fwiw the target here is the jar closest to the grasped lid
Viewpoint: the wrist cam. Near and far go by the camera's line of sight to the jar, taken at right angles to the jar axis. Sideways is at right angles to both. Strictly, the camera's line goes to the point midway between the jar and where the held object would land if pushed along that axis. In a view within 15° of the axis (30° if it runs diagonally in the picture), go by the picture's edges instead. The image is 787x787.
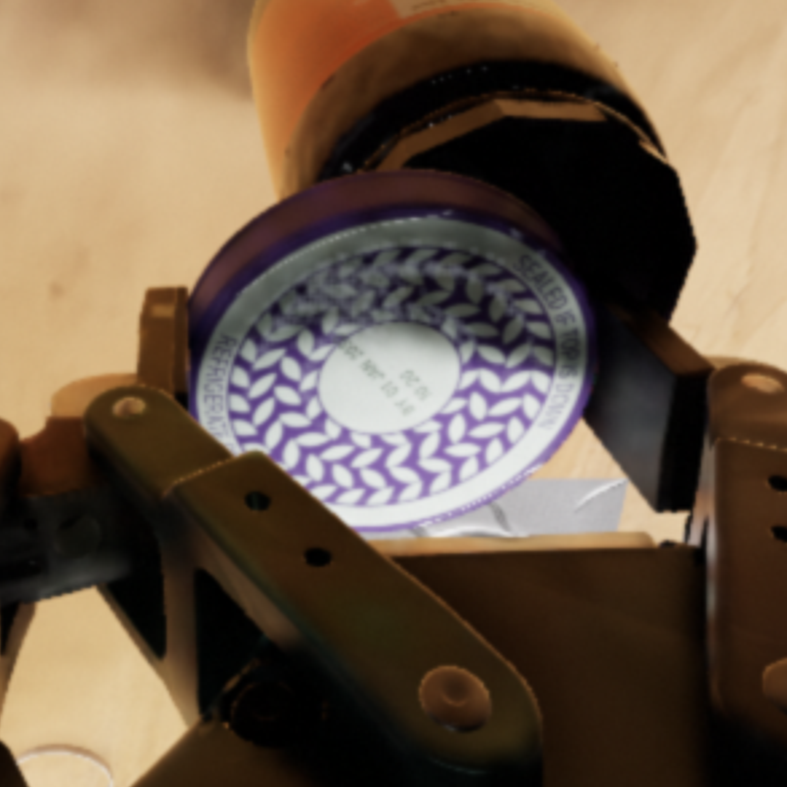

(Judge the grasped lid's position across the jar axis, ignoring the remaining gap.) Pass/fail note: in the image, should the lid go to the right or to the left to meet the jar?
To the right

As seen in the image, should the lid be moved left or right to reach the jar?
Right
